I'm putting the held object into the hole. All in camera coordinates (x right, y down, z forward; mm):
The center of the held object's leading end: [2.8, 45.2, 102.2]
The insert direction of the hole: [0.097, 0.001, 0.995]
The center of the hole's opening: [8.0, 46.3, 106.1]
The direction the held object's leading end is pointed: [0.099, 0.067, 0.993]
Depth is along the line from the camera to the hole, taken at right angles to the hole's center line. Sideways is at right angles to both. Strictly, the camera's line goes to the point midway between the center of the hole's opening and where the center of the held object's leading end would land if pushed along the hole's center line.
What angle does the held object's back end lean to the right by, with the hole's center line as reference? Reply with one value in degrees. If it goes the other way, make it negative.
-0.5
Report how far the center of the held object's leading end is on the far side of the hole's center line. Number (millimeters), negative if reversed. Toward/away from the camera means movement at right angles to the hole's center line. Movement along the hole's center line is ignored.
-1
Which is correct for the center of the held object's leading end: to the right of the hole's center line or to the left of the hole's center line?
left
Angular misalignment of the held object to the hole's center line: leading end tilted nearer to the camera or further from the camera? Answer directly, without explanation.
further
